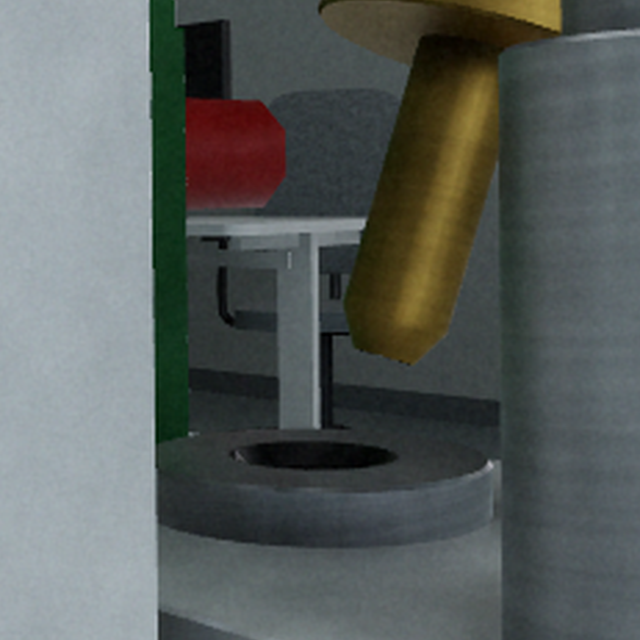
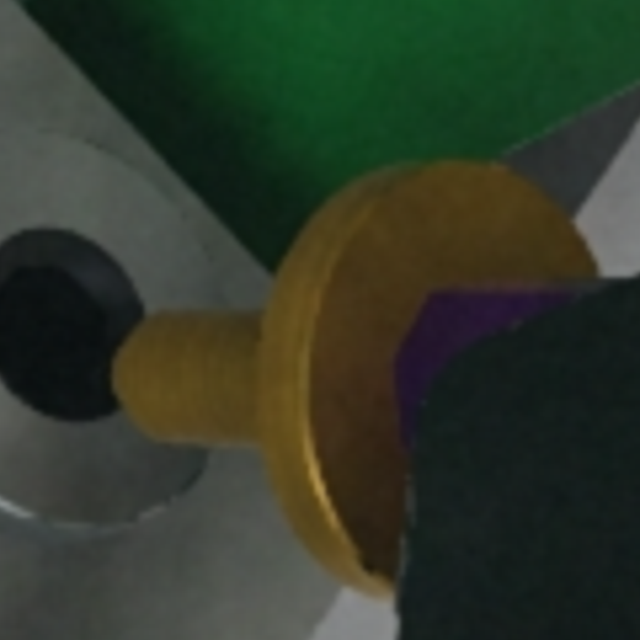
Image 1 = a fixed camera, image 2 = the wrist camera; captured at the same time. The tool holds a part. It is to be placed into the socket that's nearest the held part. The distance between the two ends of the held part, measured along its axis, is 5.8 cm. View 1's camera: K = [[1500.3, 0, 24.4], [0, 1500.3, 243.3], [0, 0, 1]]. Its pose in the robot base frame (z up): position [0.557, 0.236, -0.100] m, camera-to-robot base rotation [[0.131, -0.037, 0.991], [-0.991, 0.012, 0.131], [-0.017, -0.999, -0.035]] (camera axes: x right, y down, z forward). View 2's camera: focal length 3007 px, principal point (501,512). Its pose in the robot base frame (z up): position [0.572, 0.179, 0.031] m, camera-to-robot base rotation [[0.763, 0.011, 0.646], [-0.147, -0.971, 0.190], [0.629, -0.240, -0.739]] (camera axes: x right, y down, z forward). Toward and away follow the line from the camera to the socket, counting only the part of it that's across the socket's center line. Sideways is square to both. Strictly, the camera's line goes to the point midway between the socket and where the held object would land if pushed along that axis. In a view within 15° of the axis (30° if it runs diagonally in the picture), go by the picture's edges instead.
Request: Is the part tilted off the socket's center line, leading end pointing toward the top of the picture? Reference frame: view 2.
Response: yes
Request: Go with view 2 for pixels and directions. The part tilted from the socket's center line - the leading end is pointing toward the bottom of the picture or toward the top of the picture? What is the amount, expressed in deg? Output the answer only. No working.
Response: up, 17.5 deg
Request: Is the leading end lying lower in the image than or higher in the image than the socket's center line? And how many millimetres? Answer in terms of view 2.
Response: lower, 4.9 mm
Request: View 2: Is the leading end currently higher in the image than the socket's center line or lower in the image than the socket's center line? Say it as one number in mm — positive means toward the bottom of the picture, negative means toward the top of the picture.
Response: +4.9
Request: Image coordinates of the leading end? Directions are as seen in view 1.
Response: (383,356)
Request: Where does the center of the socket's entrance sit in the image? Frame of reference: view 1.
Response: (312,454)
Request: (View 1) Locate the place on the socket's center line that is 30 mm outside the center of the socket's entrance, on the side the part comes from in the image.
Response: (308,56)
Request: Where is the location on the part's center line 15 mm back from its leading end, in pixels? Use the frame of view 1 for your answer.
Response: (438,165)
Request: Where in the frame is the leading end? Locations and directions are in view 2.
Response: (141,374)
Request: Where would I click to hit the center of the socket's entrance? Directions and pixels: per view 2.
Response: (63,324)
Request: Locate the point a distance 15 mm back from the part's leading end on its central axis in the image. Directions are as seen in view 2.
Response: (309,380)
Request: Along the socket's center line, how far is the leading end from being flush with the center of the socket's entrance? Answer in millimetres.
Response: 7.4 mm
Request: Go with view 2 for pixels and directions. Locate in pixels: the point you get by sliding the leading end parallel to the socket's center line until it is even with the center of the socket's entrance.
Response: (76,407)
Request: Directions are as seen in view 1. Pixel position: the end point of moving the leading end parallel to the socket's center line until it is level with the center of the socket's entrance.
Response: (384,454)
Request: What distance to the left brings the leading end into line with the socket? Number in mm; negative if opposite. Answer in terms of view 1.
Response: +5.3
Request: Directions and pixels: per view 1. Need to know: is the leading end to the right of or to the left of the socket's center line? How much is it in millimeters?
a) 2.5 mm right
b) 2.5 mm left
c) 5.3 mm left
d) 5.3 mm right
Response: d
